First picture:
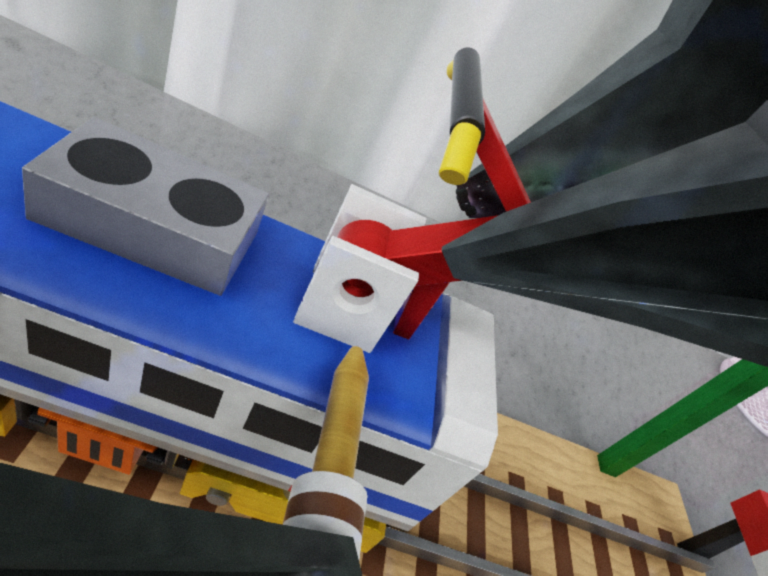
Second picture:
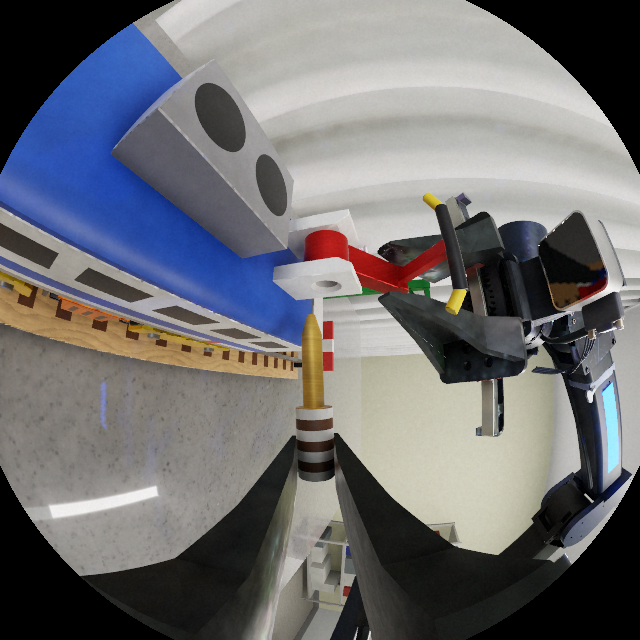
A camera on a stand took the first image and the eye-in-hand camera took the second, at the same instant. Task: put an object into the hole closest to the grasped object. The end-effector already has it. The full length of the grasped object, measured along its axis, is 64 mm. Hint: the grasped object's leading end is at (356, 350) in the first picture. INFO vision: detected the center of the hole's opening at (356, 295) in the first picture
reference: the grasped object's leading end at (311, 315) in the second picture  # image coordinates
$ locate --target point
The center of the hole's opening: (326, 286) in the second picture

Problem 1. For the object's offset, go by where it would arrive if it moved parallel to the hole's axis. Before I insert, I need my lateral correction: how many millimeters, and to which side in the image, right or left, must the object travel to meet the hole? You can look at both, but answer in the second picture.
5.6 mm, right
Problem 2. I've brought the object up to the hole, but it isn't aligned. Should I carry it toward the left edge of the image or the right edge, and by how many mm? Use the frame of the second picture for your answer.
The right edge, 5.6 mm
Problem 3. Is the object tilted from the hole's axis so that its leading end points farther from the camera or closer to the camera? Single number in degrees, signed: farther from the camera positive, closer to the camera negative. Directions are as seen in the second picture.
0
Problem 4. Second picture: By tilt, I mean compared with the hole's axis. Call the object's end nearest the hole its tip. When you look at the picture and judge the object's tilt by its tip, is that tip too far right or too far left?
The tip is too far left.
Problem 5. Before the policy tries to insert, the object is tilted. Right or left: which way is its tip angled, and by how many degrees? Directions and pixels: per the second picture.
Left, 4 degrees
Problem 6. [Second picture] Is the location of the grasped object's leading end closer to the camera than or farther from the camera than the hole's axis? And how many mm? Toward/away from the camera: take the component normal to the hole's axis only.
farther, 7.3 mm
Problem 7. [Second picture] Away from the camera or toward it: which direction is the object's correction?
Toward the camera.
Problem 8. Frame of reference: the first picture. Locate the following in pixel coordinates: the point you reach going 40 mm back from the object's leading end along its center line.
(325, 514)
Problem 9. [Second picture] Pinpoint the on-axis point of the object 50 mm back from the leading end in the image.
(315, 443)
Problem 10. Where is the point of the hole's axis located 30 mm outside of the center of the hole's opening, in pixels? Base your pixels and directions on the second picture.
(324, 366)
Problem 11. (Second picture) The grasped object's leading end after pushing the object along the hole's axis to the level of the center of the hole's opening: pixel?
(312, 292)
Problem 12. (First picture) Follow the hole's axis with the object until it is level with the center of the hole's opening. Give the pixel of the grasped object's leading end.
(363, 322)
